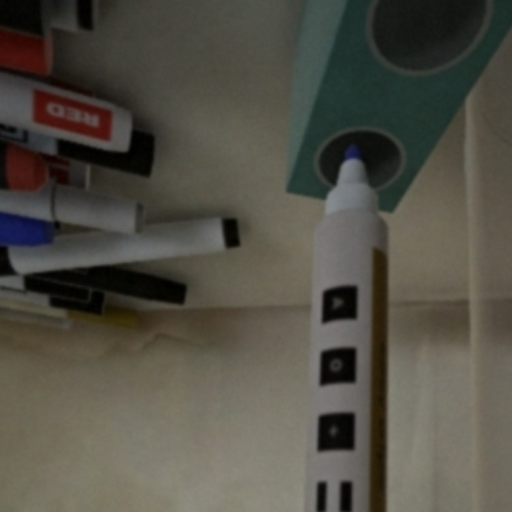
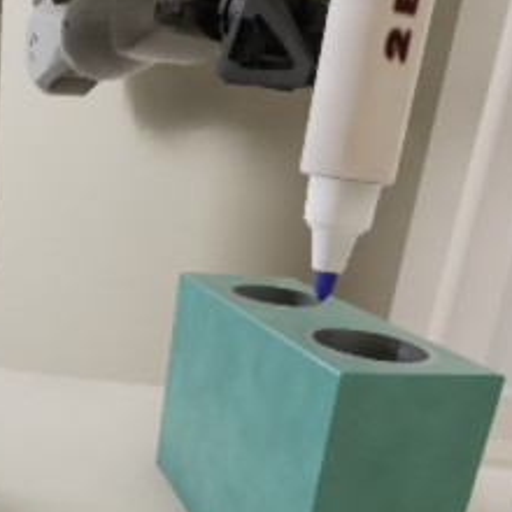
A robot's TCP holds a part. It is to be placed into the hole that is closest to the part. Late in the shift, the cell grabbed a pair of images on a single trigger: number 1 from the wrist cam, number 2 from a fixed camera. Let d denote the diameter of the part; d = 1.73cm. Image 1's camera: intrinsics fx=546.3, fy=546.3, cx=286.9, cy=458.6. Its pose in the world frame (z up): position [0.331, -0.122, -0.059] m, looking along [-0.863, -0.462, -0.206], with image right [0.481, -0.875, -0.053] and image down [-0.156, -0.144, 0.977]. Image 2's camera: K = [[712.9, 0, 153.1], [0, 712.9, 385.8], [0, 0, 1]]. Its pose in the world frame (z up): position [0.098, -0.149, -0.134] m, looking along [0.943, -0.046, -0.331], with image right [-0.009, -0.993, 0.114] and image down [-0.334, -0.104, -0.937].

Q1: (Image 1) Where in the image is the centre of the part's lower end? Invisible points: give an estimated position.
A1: [353, 146]

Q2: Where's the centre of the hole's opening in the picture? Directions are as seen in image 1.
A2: [359, 163]

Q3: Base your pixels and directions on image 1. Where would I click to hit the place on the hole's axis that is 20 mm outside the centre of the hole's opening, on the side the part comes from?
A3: [357, 230]

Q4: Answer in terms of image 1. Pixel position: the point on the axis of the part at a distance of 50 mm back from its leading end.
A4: [348, 338]

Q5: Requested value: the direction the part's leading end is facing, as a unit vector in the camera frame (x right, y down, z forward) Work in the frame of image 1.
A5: [0.04, -0.98, 0.21]

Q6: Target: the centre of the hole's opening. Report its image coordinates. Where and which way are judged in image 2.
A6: [369, 344]

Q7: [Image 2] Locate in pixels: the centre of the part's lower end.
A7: [321, 300]

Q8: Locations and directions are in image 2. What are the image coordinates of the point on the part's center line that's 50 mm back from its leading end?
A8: [377, 20]

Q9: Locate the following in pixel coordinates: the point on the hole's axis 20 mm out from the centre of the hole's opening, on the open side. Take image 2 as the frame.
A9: [393, 237]

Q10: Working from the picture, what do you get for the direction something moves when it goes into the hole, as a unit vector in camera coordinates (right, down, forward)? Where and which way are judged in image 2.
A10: [-0.11, 0.94, 0.33]

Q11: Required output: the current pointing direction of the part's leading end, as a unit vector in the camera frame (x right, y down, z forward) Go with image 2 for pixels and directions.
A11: [-0.12, 0.94, 0.33]

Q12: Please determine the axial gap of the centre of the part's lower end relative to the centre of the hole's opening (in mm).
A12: 5.6 mm

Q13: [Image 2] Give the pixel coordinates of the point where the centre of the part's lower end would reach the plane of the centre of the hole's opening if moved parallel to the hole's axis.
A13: [315, 327]

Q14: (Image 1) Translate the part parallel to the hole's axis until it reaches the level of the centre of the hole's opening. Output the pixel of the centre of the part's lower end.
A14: [353, 126]

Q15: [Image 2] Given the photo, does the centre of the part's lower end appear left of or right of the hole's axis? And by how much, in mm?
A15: Left, 10.6 mm

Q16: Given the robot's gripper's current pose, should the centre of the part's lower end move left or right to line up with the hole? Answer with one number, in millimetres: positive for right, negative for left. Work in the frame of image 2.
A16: 10.6

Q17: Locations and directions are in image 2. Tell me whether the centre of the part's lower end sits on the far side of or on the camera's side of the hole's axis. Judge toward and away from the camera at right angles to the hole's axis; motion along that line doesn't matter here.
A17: Far side

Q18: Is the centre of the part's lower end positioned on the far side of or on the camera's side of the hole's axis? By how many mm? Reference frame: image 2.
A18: Far side, 6.1 mm
